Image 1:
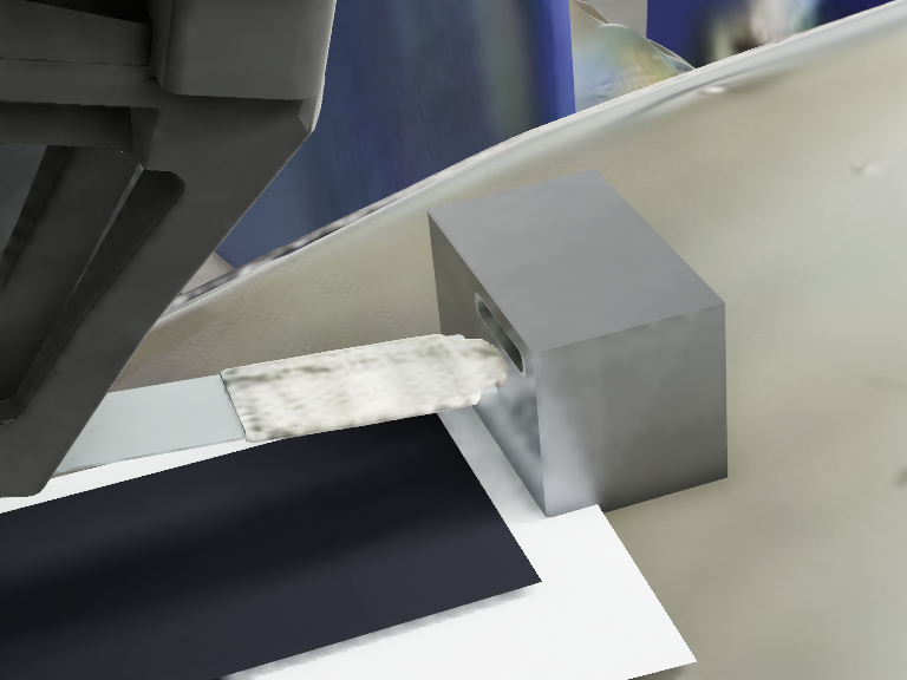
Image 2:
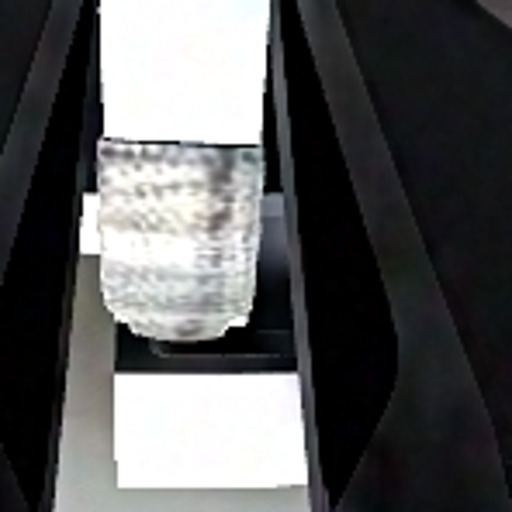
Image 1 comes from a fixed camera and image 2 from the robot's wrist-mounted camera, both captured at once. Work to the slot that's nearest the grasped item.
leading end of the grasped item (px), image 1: (501, 360)
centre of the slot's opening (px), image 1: (499, 333)
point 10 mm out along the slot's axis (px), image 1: (441, 348)
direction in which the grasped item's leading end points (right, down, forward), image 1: [0.94, -0.16, 0.29]
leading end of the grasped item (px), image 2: (177, 335)
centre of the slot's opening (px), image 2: (239, 344)
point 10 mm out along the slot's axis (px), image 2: (242, 301)
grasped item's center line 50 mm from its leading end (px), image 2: (181, 104)
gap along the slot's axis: 3 mm
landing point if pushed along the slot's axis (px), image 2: (177, 346)
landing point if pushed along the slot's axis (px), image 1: (517, 356)
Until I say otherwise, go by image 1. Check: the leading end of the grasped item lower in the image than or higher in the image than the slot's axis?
lower
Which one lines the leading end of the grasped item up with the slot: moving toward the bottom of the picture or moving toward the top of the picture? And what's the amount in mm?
up, 4 mm
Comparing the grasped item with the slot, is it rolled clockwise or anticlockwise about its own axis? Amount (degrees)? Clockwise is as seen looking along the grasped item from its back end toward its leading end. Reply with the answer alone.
clockwise, 3 degrees
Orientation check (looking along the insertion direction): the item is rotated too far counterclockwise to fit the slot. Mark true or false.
False
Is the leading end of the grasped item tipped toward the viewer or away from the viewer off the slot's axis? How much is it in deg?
away, 4 degrees
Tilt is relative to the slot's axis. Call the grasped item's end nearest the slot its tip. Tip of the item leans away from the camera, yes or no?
Yes
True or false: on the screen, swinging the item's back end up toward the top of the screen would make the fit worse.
True
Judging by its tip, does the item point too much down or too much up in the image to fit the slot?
down
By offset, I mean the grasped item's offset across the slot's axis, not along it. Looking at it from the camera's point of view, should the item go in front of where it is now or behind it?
behind
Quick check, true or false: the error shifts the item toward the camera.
True
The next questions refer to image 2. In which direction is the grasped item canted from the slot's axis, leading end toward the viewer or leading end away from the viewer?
away
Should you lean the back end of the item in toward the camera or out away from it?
away
